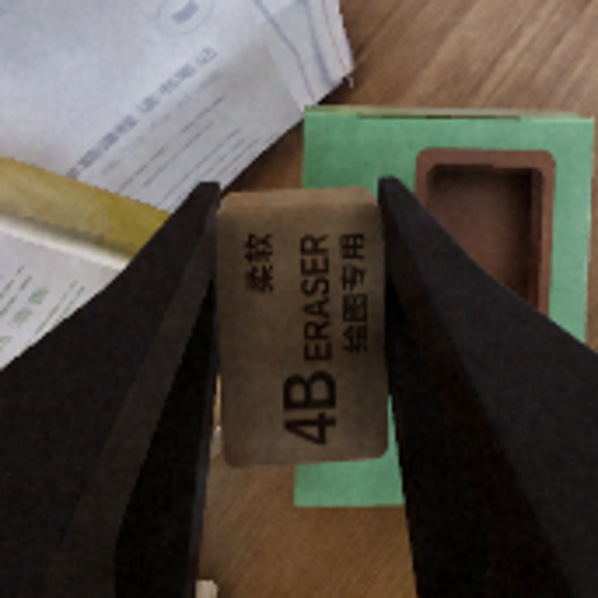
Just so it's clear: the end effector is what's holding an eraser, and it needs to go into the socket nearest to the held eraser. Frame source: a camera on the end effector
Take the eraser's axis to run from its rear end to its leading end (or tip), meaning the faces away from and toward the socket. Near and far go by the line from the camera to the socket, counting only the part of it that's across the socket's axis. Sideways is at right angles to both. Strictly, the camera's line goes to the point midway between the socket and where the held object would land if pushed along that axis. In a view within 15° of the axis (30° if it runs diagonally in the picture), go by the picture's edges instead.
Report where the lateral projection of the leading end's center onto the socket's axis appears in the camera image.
(535, 326)

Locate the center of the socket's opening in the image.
(482, 256)

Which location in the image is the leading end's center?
(302, 304)

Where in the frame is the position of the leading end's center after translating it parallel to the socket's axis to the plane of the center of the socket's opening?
(303, 239)

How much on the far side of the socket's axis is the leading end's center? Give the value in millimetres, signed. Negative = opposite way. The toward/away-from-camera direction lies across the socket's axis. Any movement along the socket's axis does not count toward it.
-18

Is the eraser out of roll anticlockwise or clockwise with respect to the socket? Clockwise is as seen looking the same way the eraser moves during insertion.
anticlockwise

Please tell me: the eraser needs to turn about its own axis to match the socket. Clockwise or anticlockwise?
clockwise

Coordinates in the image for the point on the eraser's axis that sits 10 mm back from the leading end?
(302, 329)

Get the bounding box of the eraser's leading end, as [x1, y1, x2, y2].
[221, 184, 380, 424]

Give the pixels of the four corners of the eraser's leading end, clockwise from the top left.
(221, 190), (373, 184), (380, 415), (230, 424)
